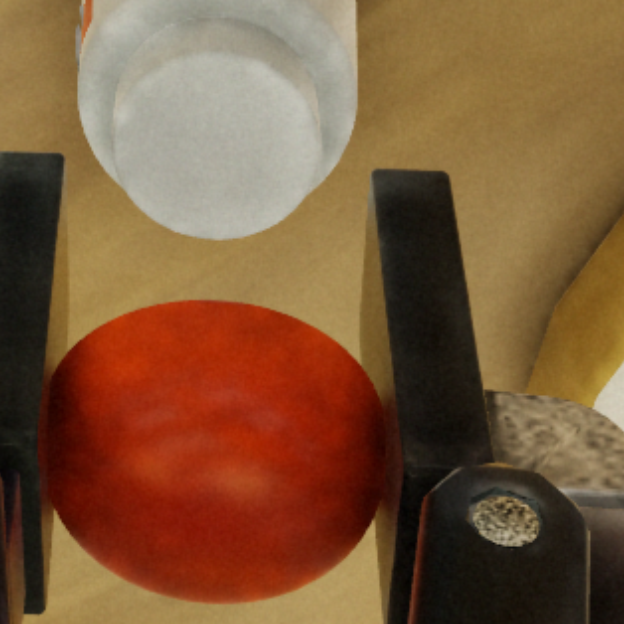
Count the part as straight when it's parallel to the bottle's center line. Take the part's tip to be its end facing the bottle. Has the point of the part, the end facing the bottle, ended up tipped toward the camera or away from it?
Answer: Toward the camera

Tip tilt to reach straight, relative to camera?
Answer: 13° away from the camera.

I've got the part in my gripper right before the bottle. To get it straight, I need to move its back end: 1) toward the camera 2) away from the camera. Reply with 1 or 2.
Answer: 1

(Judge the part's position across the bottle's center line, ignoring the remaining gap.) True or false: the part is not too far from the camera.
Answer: False
